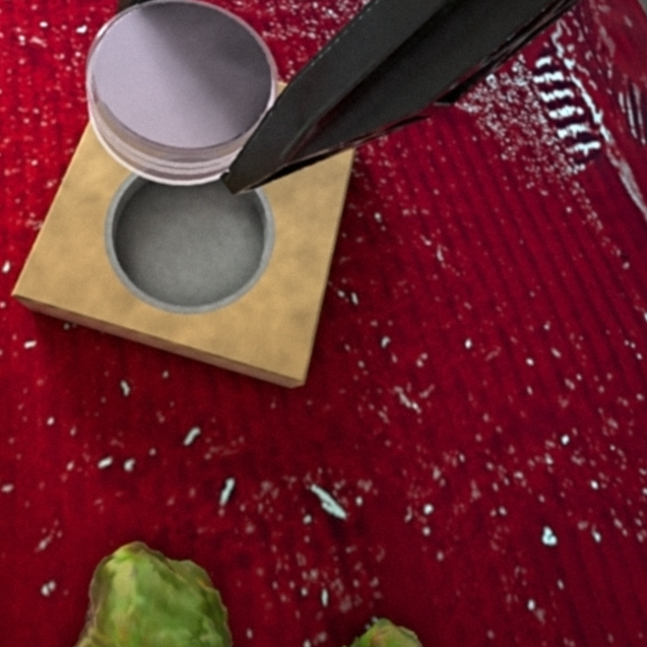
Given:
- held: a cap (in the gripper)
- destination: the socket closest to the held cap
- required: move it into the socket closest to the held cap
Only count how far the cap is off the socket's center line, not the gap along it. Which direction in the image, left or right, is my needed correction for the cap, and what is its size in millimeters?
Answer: Right, 2.6 mm
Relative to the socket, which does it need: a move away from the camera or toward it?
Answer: toward
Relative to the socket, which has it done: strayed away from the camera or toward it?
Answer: away
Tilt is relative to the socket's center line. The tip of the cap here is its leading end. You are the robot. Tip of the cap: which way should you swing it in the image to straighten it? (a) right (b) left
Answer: a
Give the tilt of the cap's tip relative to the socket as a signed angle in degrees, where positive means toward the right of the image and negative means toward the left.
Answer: -6°
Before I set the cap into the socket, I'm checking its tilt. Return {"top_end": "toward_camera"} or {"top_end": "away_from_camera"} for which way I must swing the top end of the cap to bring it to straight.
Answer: {"top_end": "toward_camera"}
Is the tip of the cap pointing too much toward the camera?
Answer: Yes
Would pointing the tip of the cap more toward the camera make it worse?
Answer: Yes
